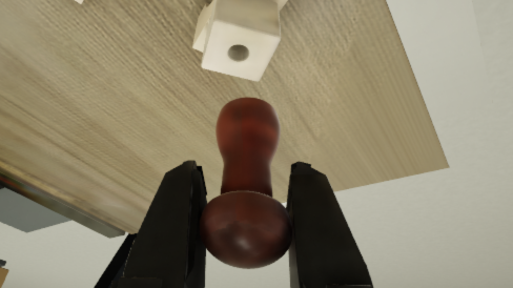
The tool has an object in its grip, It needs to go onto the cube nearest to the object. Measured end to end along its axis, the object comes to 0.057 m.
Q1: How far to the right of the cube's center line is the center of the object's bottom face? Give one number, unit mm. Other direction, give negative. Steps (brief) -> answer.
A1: Leading end at (248, 118), cube at (238, 54)
Gap along the axis ≈ 33.1 mm
Pushed straight on, it lands at (249, 63)
Its miss has a component of 11.1 px to the right
Scale that way ≈ 2.18 px/mm
Offset = 11.1 / 2.18 = 5.1 mm
So: 5.1
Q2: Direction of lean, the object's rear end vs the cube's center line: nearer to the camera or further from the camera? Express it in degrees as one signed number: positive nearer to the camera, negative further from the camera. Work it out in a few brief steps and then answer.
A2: If it were straight, the object would be seen about 51° from end-on
It's seen about 44° from end-on
Its rear end leans 51 - 44 = 7° nearer to the camera, so its leading end points further from the camera
So: 7
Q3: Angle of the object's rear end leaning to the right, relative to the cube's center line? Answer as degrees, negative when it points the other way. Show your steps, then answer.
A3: Leading end at (248, 118)
50 mm back along its center line: (245, 237)
If it were straight, that would be at (245, 246)
The difference has a component of 1.0 px to the left
At about 3.38 px/mm, that's 1.0 / 3.38 = 0.3 mm
Its rear end leans asin(0.3 / 50) = 0° that way
So: 0
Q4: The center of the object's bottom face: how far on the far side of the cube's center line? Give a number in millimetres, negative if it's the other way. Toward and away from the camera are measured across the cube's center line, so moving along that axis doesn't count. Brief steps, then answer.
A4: Leading end at (248, 118), cube at (238, 54)
Gap along the axis ≈ 33.1 mm
Pushed straight on, it lands at (249, 63)
Its miss has a component of 8.8 px further from the camera
Scale that way ≈ 1.65 px/mm
Offset = 8.8 / 1.65 = 5.3 mm
So: 5.3
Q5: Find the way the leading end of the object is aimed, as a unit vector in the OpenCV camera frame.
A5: [0.10, -0.66, 0.75]
